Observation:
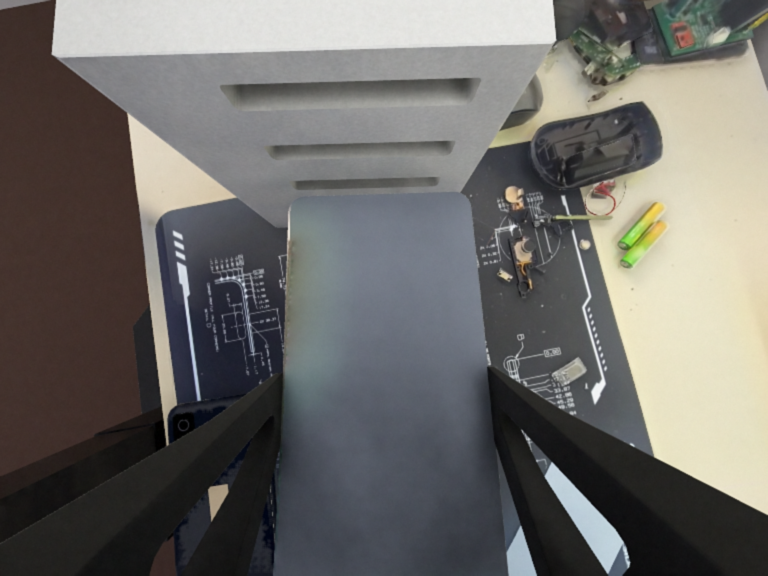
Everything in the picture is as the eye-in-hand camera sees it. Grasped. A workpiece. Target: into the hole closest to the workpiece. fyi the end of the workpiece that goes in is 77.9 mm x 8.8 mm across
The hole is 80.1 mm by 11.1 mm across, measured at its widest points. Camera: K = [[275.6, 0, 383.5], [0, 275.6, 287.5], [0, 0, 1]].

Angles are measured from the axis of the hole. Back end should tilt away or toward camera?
away
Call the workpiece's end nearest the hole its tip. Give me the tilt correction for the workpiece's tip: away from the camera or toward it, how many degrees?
Toward the camera, 7°
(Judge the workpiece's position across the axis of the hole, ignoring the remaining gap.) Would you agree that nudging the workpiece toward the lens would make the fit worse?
No
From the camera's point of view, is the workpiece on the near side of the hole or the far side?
The far side.
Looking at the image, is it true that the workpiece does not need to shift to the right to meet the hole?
Yes
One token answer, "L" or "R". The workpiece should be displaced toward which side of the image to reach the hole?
L
